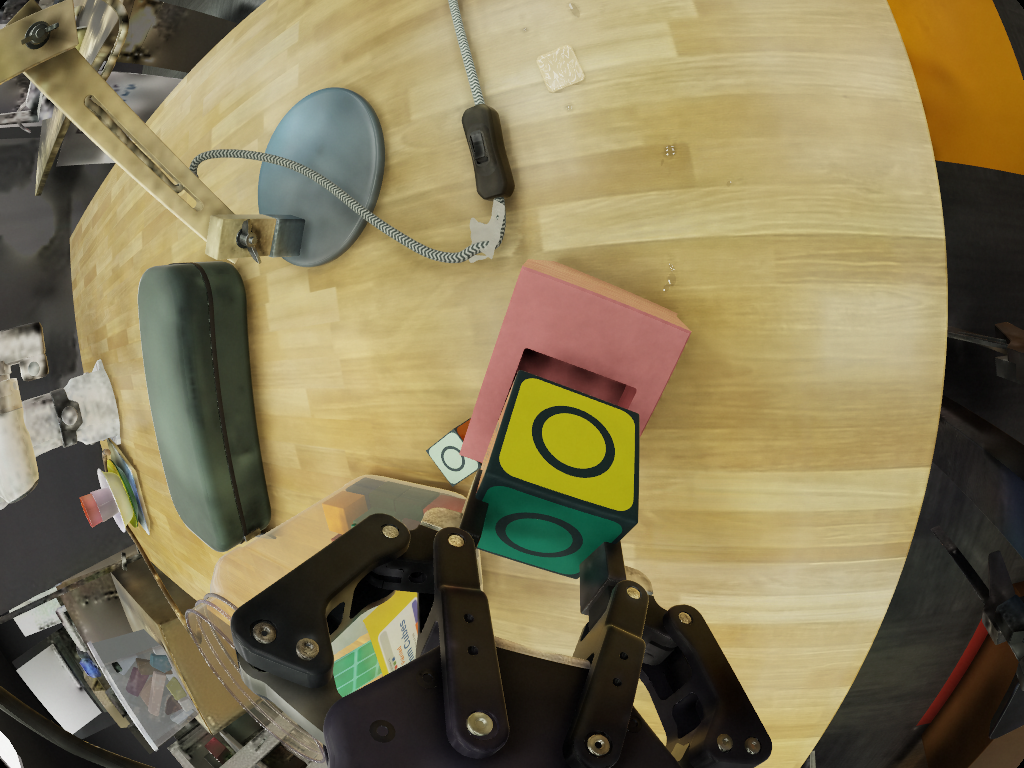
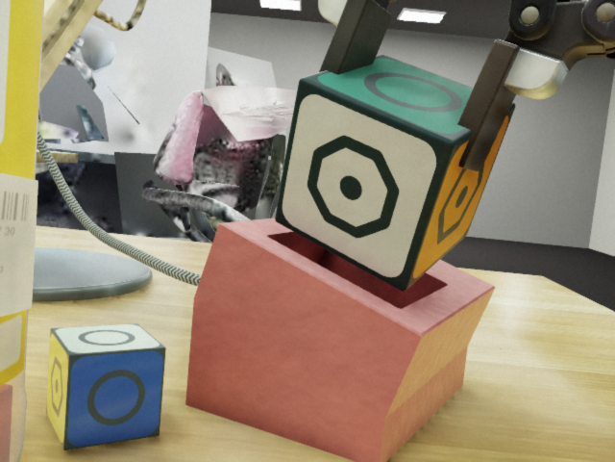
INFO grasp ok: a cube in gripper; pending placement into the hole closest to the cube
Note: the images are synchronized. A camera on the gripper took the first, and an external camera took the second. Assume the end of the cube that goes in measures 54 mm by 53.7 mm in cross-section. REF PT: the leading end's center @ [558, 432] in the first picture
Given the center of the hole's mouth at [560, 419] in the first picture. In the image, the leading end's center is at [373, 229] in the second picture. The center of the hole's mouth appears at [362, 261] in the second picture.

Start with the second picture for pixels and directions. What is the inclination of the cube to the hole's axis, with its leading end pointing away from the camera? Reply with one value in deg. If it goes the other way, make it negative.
+17
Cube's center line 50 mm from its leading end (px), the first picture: [540, 527]
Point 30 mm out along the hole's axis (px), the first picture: [559, 452]
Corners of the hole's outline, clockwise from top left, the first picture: [524, 347], [638, 389], [591, 482], [488, 446]
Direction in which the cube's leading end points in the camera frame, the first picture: [0.21, -0.63, 0.75]
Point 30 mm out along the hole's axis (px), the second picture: [392, 187]
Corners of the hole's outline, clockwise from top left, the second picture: [265, 235], [333, 226], [449, 284], [400, 309]
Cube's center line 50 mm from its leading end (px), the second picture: [409, 101]
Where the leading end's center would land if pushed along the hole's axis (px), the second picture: [360, 260]
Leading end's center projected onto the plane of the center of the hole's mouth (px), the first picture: [559, 419]
